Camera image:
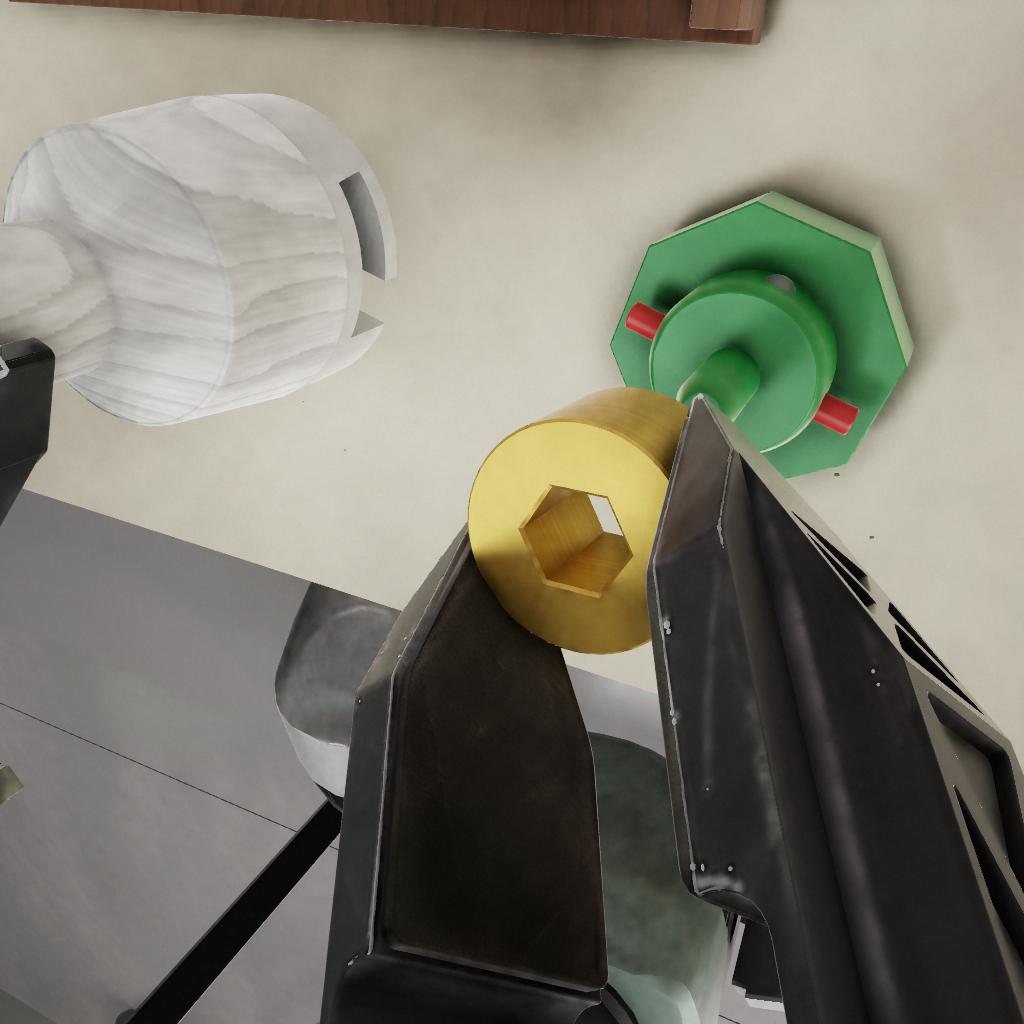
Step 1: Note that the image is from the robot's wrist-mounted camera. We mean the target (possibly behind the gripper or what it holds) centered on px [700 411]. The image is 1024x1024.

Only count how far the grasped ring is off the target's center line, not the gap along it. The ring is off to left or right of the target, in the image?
Left
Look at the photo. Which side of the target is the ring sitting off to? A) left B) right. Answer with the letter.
A
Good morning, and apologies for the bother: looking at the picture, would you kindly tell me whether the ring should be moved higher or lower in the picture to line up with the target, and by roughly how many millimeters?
Higher, by 1.5 mm
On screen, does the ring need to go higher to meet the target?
Yes
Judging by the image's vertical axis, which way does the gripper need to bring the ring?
Up
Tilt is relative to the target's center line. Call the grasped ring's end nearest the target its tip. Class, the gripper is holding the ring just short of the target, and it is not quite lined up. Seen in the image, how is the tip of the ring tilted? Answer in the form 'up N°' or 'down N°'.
down 7°
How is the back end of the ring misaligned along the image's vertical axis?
Tilted up
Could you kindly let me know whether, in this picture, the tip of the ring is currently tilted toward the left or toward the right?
The tip is tilted toward the right.
